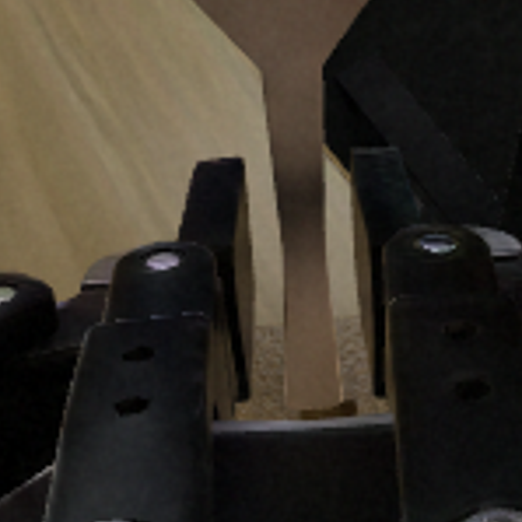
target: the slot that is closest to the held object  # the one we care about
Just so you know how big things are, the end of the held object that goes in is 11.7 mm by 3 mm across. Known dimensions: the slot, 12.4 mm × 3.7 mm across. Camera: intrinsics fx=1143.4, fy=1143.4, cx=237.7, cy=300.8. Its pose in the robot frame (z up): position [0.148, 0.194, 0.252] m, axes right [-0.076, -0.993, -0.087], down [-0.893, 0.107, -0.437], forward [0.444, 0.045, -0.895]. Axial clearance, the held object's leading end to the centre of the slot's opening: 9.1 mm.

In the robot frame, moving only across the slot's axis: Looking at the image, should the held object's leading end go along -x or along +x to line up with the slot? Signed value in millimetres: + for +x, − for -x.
2
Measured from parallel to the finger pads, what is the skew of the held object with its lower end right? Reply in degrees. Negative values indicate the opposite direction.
0
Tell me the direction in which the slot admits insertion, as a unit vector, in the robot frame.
[0.00, 0.00, -1.00]
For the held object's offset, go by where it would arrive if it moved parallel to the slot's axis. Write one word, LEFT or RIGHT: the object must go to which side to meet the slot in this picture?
RIGHT
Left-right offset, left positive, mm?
3 mm
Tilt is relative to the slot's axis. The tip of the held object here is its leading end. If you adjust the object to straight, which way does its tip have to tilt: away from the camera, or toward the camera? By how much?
Away from the camera, 4 degrees
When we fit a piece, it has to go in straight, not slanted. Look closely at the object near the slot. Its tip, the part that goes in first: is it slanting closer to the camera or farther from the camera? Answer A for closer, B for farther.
A
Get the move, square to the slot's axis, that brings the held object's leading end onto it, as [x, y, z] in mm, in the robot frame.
[1.6, -2.9, 0.0]
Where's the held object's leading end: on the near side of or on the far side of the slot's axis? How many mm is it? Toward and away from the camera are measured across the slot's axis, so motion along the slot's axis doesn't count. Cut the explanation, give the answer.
2 mm to the near side
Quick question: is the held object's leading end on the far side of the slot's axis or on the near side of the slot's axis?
Near side
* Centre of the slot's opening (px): [328, 410]
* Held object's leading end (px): [314, 403]
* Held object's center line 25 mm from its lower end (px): [310, 347]
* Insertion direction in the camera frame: [0.09, 0.44, 0.90]
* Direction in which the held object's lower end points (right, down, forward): [0.09, 0.50, 0.86]
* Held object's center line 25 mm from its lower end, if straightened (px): [310, 356]
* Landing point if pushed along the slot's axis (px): [315, 418]
